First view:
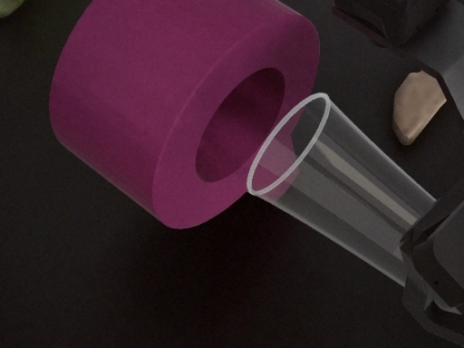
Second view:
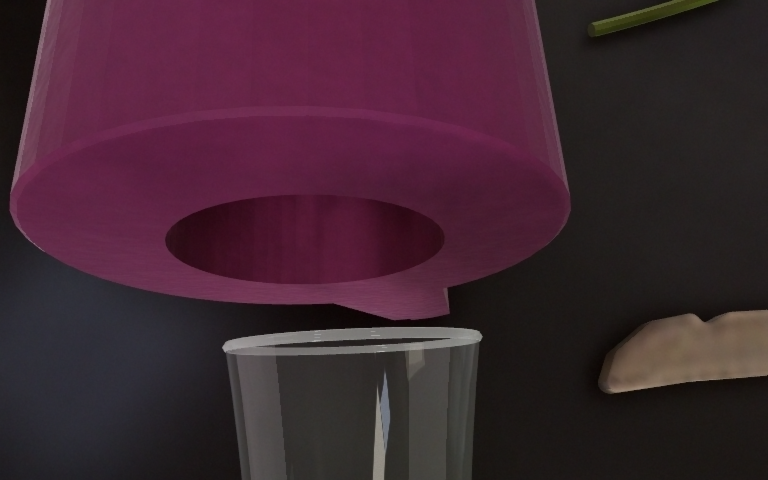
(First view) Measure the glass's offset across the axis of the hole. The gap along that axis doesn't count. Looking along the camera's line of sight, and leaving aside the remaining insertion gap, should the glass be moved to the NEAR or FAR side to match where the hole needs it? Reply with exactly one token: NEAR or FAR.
NEAR

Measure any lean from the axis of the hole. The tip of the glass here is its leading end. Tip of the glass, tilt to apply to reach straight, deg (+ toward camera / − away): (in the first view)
-4°

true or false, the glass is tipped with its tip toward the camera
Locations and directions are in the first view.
true

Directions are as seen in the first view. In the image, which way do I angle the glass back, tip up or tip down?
Tip down

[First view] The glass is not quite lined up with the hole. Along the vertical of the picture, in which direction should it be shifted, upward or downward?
Downward

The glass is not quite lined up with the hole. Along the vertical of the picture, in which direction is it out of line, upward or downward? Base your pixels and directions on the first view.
Upward

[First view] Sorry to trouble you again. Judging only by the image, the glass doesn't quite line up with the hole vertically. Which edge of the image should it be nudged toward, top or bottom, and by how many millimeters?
Bottom, 4.6 mm
